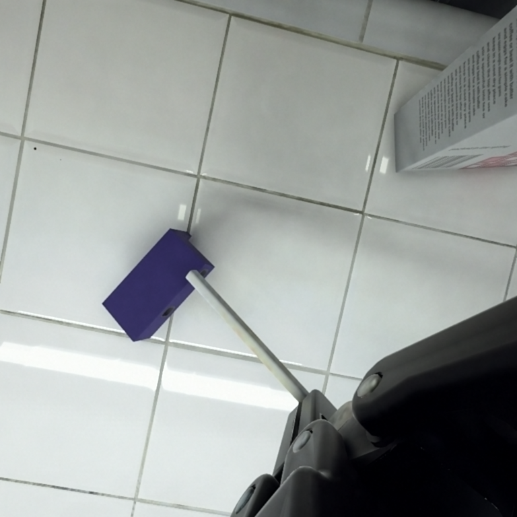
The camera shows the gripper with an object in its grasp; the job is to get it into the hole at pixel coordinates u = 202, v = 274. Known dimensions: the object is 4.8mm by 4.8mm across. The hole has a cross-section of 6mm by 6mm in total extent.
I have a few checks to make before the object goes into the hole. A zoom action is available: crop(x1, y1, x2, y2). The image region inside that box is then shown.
crop(140, 230, 240, 330)
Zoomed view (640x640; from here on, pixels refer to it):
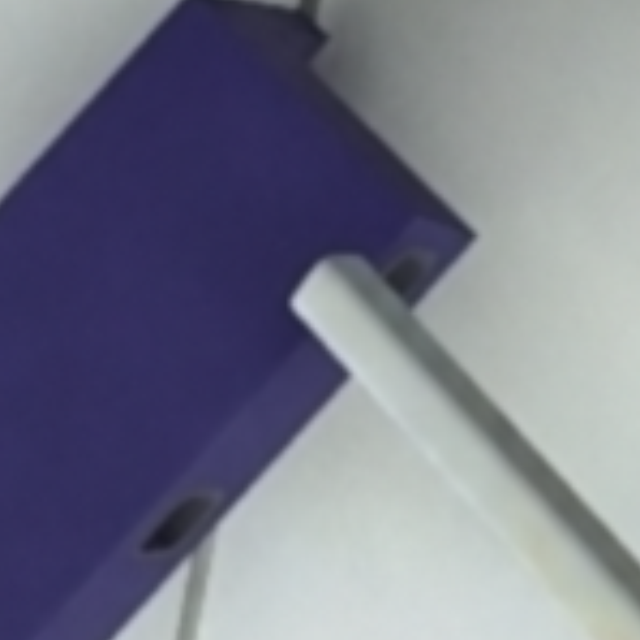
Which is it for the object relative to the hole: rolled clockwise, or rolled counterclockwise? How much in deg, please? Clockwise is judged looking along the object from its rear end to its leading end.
Can't tell exactly from this view: probably between 7 deg clockwise and 21 deg counterclockwise. I'd look again from closer, or from another side.
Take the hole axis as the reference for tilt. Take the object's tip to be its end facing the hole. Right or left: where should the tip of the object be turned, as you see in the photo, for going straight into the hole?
left
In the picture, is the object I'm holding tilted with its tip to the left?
No
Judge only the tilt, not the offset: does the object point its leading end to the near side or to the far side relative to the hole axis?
far side
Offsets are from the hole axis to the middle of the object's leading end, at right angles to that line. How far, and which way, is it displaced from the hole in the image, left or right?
3.4 mm left
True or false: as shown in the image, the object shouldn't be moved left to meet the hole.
True
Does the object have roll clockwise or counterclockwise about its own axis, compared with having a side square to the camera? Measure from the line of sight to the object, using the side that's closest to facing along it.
counterclockwise
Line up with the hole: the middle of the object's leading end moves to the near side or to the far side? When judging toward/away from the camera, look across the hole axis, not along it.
far side
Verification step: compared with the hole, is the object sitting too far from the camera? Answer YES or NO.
NO
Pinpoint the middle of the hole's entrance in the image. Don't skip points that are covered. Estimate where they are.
(395, 284)
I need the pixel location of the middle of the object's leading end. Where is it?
(328, 282)
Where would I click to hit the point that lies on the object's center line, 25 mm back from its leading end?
(562, 540)
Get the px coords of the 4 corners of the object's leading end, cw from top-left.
(324, 255), (368, 255), (331, 307), (286, 309)
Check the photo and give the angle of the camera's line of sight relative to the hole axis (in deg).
70 deg
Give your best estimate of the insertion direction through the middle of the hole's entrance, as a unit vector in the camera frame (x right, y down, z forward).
[-0.71, -0.66, 0.24]
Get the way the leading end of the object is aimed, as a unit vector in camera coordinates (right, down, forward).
[-0.69, -0.64, 0.35]
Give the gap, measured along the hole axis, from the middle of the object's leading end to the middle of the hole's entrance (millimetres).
2.7 mm
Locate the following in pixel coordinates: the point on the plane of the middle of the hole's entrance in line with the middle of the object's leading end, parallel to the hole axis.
(302, 256)
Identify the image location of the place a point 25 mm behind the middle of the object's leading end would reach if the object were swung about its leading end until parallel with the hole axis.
(577, 539)
